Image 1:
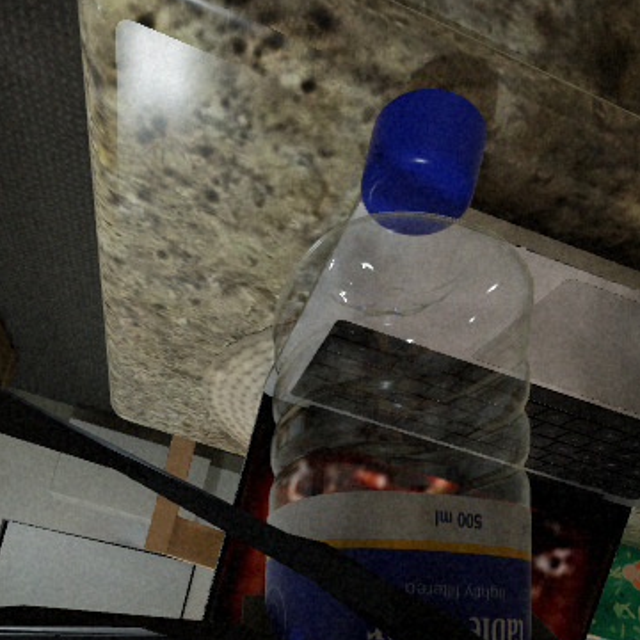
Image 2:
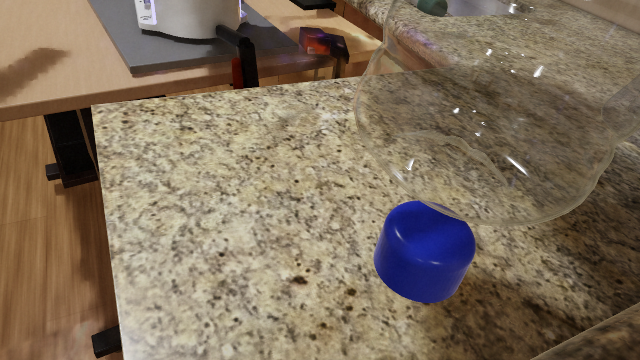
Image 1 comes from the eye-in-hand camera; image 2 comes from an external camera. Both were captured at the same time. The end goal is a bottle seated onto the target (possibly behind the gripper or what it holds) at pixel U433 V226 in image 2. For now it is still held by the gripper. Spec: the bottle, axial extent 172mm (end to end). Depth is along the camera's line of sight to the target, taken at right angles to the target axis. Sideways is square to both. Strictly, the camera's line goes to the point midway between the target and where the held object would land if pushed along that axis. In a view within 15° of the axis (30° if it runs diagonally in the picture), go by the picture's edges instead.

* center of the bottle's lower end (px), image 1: [395, 273]
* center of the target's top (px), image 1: [412, 205]
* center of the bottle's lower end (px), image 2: [446, 169]
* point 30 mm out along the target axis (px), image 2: [465, 153]
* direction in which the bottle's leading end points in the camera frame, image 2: [-0.30, 0.79, 0.53]
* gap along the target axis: 22.2 mm
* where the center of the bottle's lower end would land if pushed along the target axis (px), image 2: [425, 221]
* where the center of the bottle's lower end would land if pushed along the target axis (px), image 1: [413, 197]
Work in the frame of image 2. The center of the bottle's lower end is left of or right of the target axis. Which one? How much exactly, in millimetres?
2.9 mm left
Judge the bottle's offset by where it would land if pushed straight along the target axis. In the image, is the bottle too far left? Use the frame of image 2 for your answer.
Yes
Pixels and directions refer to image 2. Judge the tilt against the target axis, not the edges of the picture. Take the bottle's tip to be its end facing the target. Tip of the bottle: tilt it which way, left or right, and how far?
6° to the right
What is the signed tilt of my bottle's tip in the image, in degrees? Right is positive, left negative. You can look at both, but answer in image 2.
-6°
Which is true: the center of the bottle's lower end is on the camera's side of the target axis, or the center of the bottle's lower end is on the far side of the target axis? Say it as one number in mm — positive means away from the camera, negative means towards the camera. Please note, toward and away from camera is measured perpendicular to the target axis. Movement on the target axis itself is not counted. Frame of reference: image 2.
0.8
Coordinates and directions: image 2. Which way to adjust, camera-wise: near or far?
Near.
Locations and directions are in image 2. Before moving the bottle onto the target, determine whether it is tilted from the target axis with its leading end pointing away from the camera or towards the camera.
towards
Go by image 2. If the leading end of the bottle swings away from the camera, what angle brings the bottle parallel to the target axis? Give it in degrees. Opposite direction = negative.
10
